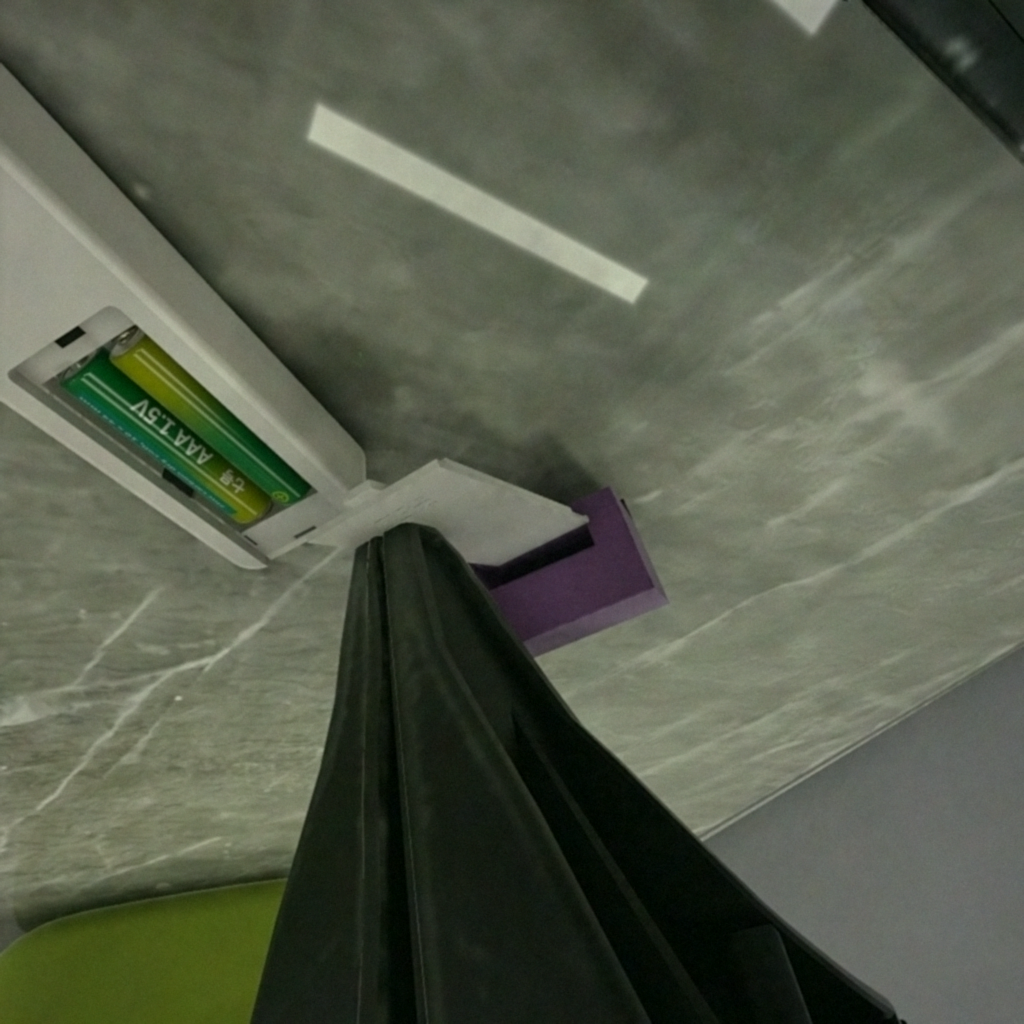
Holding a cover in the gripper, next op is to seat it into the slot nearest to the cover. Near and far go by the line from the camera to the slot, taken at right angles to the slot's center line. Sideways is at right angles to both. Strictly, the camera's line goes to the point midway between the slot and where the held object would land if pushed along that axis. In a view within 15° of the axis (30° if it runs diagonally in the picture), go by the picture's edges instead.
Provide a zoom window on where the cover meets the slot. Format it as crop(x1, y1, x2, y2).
crop(270, 320, 750, 800)
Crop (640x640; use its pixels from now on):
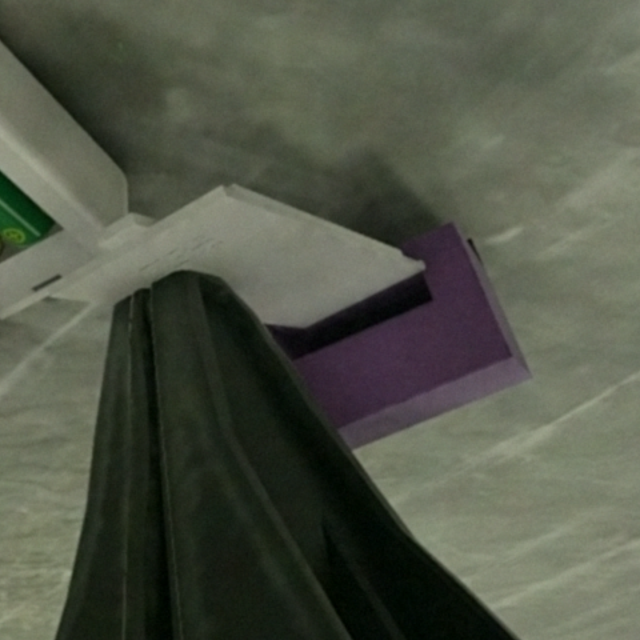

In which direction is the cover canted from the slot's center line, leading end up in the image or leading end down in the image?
Up

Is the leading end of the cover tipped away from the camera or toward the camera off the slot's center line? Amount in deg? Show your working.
If it were straight, the cover would be seen about 19° from end-on
It's seen about 23° from end-on
Its tail end leans 23 - 19 = 4° away from the camera, so its leading end points toward the camera
Final answer: 4 deg toward

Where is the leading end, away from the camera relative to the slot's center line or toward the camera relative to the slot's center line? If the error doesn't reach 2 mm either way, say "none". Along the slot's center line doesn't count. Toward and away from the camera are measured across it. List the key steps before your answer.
Leading end at (364, 295), slot at (350, 314)
Gap along the axis ≈ 1.7 mm
Pushed straight in, it lands at (366, 297)
Its miss has a component of 5.4 px toward the camera
Scale that way ≈ 5.58 px/mm
Offset = 5.4 / 5.58 = 1.0 mm
Final answer: none

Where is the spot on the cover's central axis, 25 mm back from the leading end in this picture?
(295, 279)

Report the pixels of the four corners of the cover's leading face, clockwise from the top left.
(305, 318), (422, 261), (426, 270), (308, 328)

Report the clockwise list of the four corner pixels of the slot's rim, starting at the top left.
(271, 328), (418, 262), (433, 300), (283, 365)

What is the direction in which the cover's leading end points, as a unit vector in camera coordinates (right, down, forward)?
[0.43, 0.13, 0.89]

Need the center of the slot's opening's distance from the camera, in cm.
14.1 cm

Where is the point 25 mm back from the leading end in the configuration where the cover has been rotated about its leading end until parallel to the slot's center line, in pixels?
(315, 263)

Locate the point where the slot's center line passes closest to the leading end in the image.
(347, 313)
